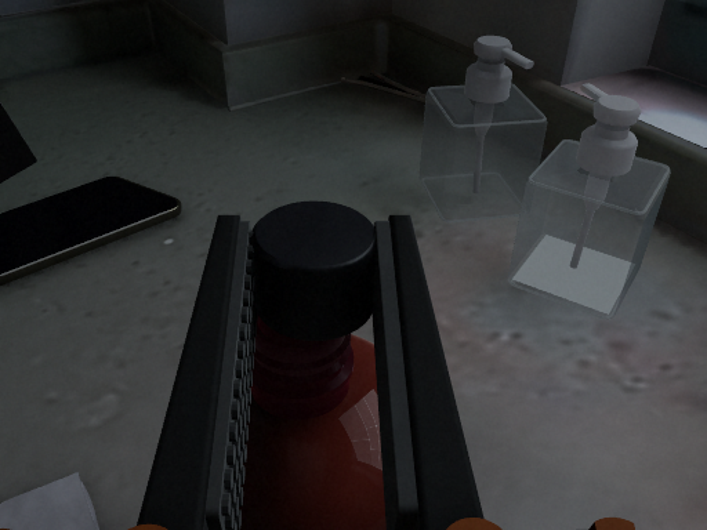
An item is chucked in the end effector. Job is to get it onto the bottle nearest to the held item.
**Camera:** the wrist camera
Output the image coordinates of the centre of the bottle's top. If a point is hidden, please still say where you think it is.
(297, 316)
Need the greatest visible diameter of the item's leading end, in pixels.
119 px
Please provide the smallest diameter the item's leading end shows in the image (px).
75 px
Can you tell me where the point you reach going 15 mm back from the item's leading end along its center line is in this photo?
(315, 245)
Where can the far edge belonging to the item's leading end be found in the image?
(313, 267)
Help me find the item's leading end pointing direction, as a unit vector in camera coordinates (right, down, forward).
[-0.03, 0.81, 0.59]
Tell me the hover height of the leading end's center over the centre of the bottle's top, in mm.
5.7 mm
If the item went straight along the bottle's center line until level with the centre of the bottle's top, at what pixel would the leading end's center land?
(315, 321)
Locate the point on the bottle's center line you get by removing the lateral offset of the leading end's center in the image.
(296, 296)
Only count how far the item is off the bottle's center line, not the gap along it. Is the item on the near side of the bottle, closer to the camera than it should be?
Yes
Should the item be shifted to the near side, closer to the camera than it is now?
No
